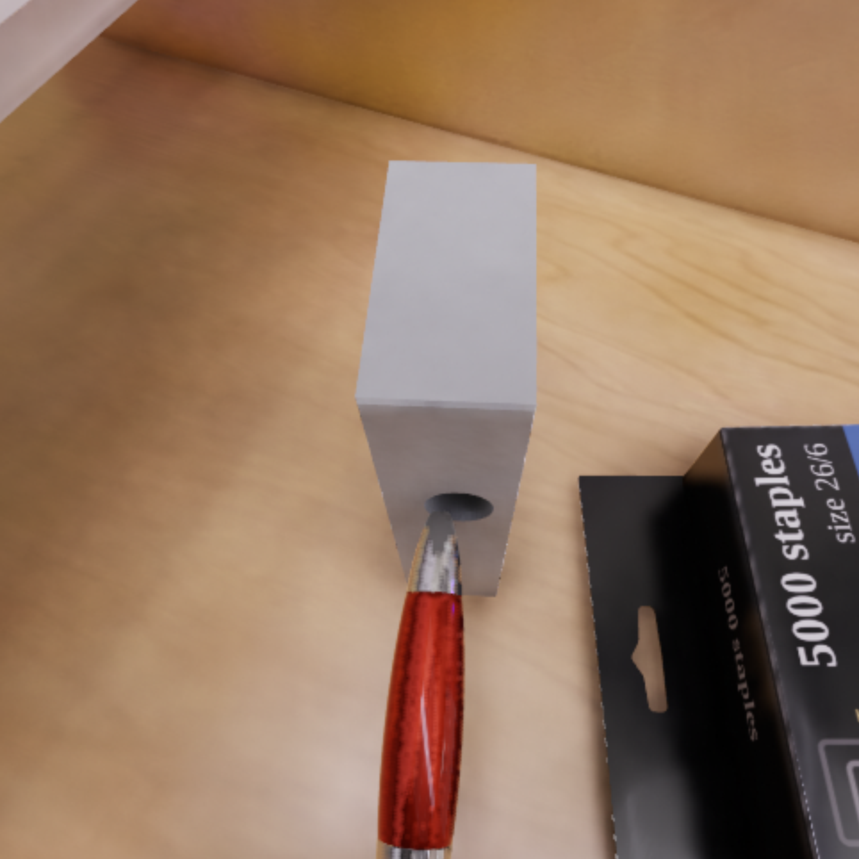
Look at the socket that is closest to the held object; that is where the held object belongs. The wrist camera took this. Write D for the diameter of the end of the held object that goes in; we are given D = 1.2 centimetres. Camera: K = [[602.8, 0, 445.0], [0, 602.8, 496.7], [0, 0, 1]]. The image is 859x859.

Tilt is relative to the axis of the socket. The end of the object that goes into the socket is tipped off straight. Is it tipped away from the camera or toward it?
toward
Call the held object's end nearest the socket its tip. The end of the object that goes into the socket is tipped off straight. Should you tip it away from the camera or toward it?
away
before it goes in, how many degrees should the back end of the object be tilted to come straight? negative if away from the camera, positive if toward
+7°
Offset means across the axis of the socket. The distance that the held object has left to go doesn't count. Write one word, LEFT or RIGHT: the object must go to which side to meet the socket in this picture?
RIGHT
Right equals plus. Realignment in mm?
3.3 mm
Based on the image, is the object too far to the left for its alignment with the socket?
Yes
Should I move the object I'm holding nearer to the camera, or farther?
I should move it farther.
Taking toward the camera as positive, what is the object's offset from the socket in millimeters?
3.4 mm
